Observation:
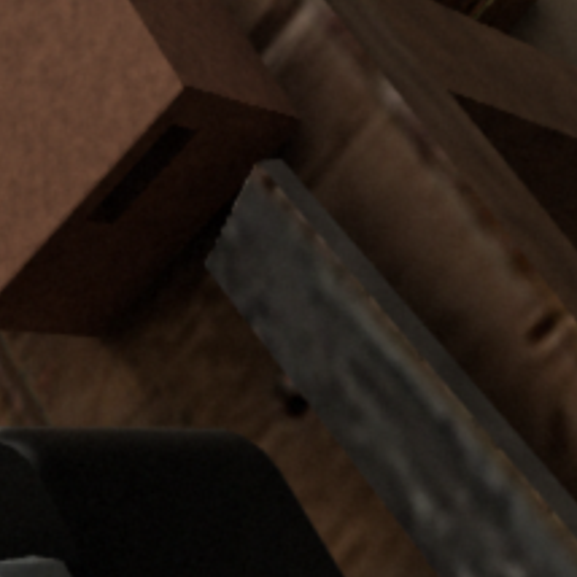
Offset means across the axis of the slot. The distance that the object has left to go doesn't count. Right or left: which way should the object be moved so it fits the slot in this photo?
left
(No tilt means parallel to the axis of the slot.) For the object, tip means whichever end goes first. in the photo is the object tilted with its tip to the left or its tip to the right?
left
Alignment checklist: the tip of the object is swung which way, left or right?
left
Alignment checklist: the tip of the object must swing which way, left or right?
right
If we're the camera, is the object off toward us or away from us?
toward us
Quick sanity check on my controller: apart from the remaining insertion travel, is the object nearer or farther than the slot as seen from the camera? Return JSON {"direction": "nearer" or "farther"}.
{"direction": "nearer"}
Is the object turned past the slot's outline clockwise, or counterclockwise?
counterclockwise
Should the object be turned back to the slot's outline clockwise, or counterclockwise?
clockwise
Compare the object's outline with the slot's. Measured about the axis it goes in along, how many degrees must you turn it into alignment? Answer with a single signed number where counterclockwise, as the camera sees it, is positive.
-14 degrees
